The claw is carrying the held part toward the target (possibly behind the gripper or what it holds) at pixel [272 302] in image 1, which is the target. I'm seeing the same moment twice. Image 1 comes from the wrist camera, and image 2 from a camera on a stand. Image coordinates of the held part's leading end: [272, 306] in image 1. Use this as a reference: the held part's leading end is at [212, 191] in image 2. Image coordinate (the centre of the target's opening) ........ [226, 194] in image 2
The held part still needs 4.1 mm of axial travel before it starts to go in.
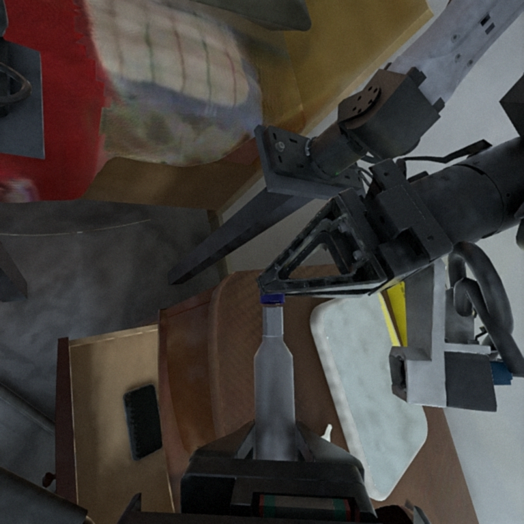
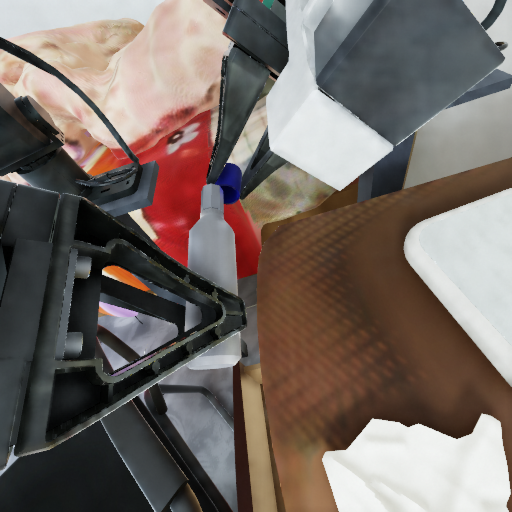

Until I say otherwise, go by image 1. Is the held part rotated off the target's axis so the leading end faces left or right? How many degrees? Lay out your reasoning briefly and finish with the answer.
Leading end at [272, 306]
50 mm back along its center line: [274, 383]
If it were straight, that would be at [274, 387]
The difference has a component of 0.0 px left
At about 1.55 px/mm, that's 0.0 / 1.55 = 0.0 mm
Its rear end leans asin(0.0 / 50) = 0° that way
So: 0°
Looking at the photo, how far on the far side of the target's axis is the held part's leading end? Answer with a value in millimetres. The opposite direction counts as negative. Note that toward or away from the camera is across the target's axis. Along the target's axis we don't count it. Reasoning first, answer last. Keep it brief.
Image 1: leading end at [272, 306], target at [272, 302]
Image 2: leading end at [212, 191], target at [226, 194]
Let g be the gap along the axis, d the offset away from image 1's camera, and s the offset to the right in image 1
s ≈ 0.1 mm
In image 1 it looks 2.8 mm out along the axis: 0.99 g + 0.13 d = 2.8
In image 2 it looks -9.0 mm across the axis (right is positive): 0.9 d + 0.43 s = -9.0
Solving: g = 4.1 mm, d = -10.0 mm
So: -10.0
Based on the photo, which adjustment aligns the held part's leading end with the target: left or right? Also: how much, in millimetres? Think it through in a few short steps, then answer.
Leading end at [272, 306], target at [272, 302]
Gap along the axis ≈ 4.1 mm
Pushed straight in, it lands at [272, 300]
Its miss has a component of 0.2 px right
Scale that way ≈ 1.42 px/mm
Offset = 0.2 / 1.42 = 0.1 mm
So: Left, 0.1 mm
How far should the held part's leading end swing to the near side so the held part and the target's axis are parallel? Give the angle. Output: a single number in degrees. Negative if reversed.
-9
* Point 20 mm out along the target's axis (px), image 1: [273, 331]
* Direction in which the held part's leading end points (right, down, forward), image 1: [-0.02, -0.99, 0.12]
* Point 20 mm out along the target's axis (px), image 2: [222, 217]
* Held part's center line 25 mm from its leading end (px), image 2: [212, 223]
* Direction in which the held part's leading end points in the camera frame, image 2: [-0.08, -0.88, 0.47]
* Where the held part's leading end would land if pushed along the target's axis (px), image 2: [213, 187]
